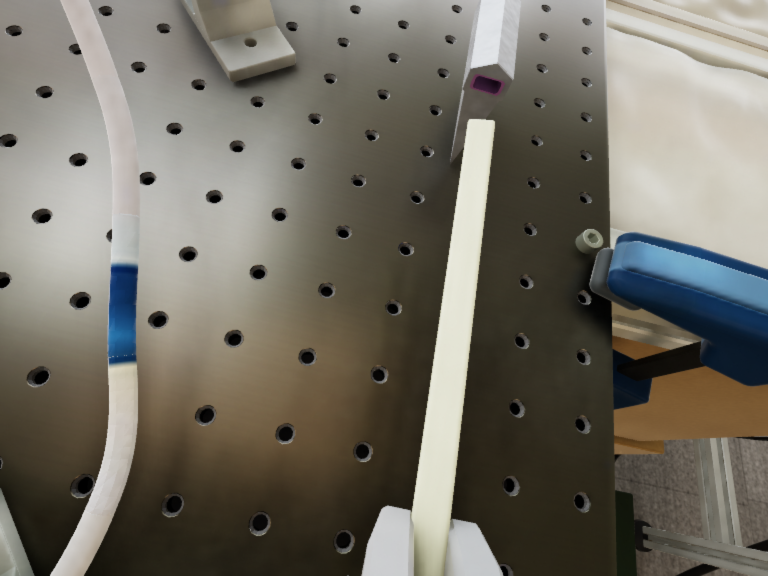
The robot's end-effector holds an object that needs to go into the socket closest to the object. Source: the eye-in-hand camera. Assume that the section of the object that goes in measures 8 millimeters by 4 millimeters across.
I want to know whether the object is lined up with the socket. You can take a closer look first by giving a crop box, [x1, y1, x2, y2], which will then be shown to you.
[340, 0, 600, 260]
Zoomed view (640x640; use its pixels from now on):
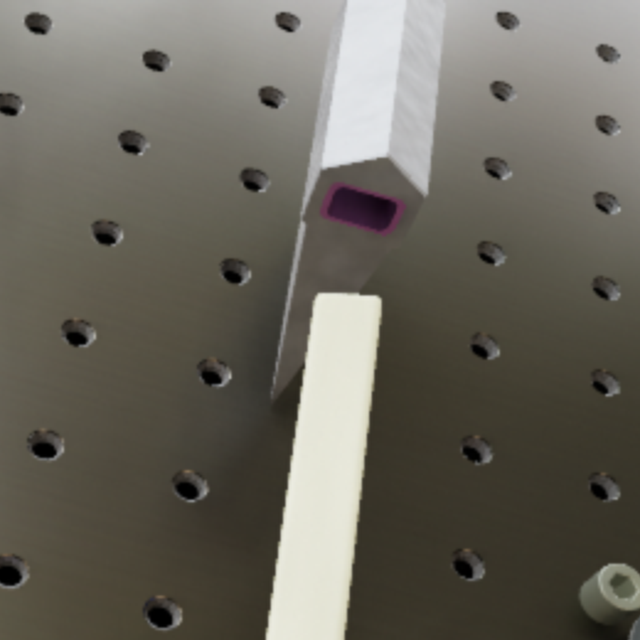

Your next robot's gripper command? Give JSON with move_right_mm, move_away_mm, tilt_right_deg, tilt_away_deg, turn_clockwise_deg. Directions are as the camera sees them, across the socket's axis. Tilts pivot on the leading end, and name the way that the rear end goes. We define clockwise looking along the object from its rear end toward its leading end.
{"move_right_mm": 0.2, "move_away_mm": 8.6, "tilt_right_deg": 0, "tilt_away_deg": -3, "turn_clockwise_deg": 15}

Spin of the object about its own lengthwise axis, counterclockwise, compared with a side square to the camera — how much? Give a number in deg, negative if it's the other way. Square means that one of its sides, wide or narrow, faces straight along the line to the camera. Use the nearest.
0
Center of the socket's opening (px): [362, 209]
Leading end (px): [347, 303]
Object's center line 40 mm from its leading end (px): [311, 587]
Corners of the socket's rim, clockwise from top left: [337, 185], [400, 203], [385, 232], [324, 215]
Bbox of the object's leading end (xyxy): [314, 289, 382, 316]
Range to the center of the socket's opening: 16.4 cm
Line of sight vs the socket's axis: 39°
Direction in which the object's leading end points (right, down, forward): [0.18, -0.92, 0.36]
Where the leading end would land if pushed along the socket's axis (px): [367, 153]
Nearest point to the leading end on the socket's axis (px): [342, 354]
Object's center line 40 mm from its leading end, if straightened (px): [311, 578]
